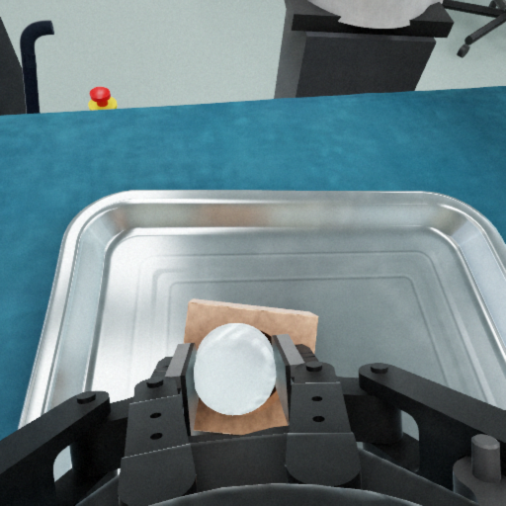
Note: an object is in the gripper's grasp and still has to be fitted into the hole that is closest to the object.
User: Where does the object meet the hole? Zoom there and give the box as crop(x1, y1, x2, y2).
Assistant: crop(130, 270, 310, 450)
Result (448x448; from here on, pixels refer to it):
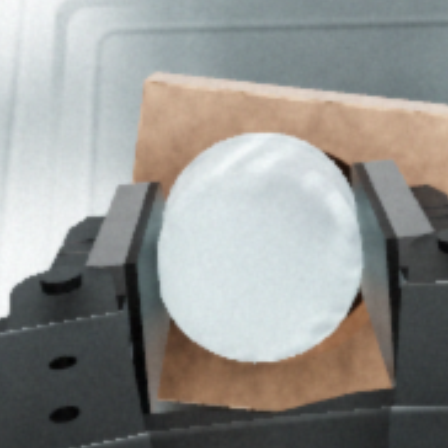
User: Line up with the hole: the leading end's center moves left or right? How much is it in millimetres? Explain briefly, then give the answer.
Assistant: Leading end at (260, 225), hole at (284, 252)
Gap along the axis ≈ 5.1 mm
Pushed straight in, it lands at (260, 218)
Its miss has a component of 24.4 px left
Scale that way ≈ 5.86 px/mm
Offset = 24.4 / 5.86 = 4.2 mm
So: 4.2 mm right
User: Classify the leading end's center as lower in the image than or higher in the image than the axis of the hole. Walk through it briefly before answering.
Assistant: Leading end at (260, 225), hole at (284, 252)
Gap along the axis ≈ 5.1 mm
Pushed straight in, it lands at (260, 218)
Its miss has a component of 33.5 px up in the image
Scale that way ≈ 5.92 px/mm
Offset = 33.5 / 5.92 = 5.7 mm
So: Higher
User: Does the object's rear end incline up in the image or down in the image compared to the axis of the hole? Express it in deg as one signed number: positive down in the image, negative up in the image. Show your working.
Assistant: Leading end at (260, 225)
10 mm back along its center line: (262, 248)
If it were straight, that would be at (260, 240)
The difference has a component of 9.1 px down in the image
At about 6.49 px/mm, that's 9.1 / 6.49 = 1.4 mm
Its rear end leans asin(1.4 / 10) = 8° that way, so its leading end points up in the image
So: 8
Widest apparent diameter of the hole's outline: 218 px
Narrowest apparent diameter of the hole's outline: 213 px
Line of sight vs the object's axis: 21°
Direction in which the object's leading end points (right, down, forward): [-0.07, -0.10, 0.99]
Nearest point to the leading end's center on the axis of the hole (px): (285, 259)
